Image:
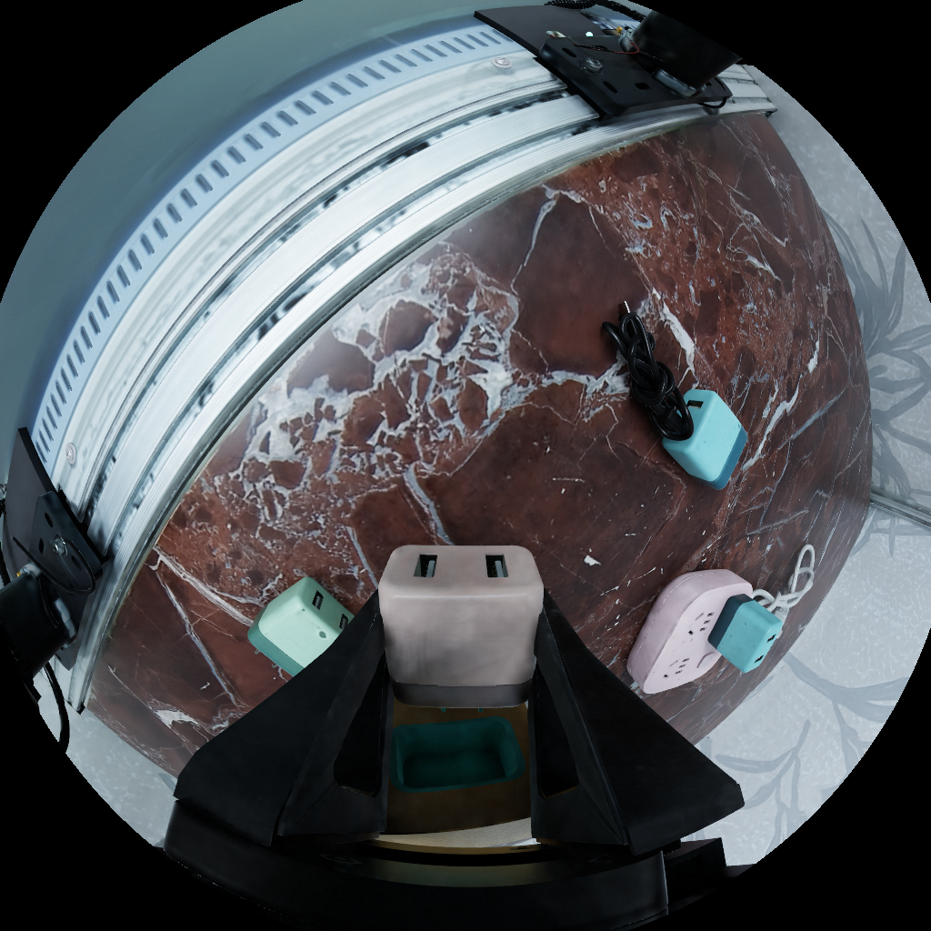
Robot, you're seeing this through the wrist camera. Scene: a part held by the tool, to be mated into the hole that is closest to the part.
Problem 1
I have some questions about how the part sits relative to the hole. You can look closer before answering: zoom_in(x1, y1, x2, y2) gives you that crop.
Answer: zoom_in(310, 490, 690, 870)
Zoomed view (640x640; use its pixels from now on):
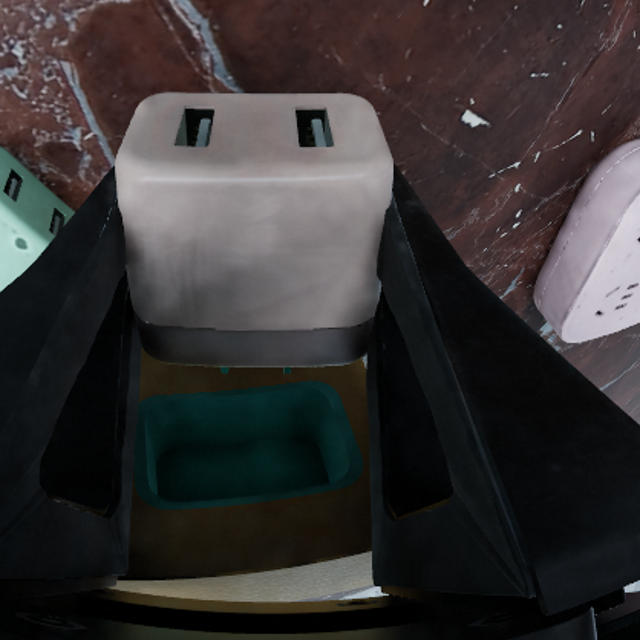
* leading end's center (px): [256, 365]
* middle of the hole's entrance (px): [244, 443]
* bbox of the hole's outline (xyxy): [143, 383, 356, 503]
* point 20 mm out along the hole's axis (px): [244, 399]
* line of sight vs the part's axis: 35.8°
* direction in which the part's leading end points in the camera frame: [0.00, 0.97, 0.23]
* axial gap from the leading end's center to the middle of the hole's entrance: 18.5 mm
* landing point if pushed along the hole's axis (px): [254, 408]

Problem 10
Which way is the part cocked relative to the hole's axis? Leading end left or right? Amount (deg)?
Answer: right, 1.4°

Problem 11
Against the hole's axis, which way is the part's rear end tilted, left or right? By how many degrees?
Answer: left, 1.4°

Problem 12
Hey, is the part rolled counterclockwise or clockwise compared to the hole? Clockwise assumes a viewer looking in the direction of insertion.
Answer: clockwise

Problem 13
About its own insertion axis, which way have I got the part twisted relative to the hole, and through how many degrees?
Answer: Clockwise, through 10.1 degrees.

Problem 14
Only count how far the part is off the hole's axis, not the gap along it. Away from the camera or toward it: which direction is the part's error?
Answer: Away from the camera.

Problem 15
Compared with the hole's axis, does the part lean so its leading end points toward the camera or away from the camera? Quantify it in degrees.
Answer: away, 0.3°
